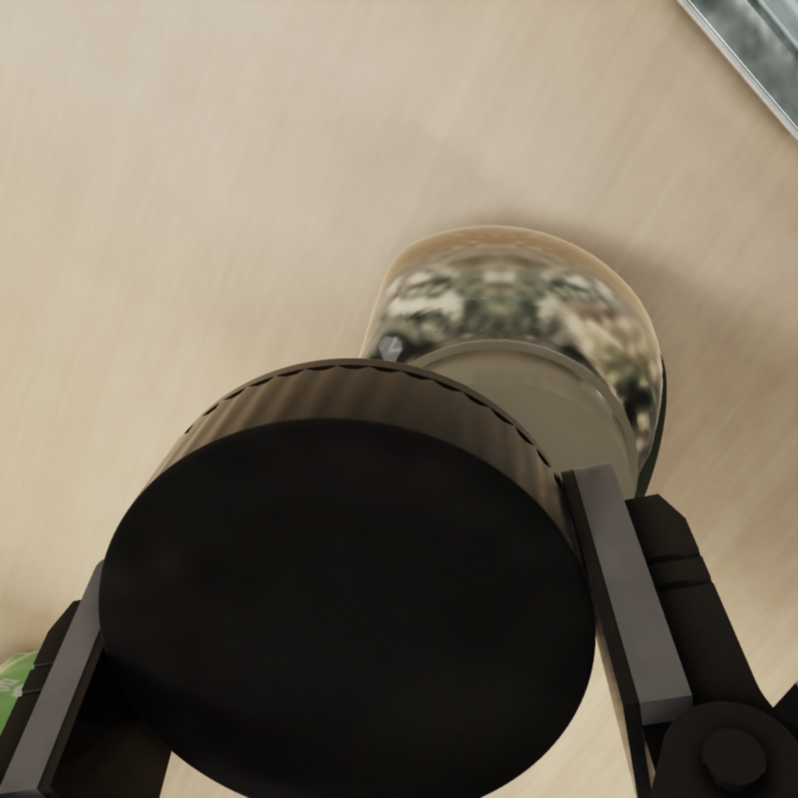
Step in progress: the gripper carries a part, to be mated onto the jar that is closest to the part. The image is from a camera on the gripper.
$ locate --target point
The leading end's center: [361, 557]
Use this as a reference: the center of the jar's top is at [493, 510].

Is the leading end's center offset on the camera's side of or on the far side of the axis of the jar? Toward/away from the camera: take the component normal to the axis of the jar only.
camera's side
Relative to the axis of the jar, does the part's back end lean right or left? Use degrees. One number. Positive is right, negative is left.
0.0
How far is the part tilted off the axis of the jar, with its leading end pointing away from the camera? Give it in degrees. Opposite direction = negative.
0.2
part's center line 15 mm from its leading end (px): [349, 623]
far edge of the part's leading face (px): [363, 717]
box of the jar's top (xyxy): [355, 381, 633, 621]
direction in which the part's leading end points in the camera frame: [0.06, -0.39, 0.92]
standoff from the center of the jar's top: 36.7 mm
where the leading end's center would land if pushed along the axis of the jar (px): [382, 446]
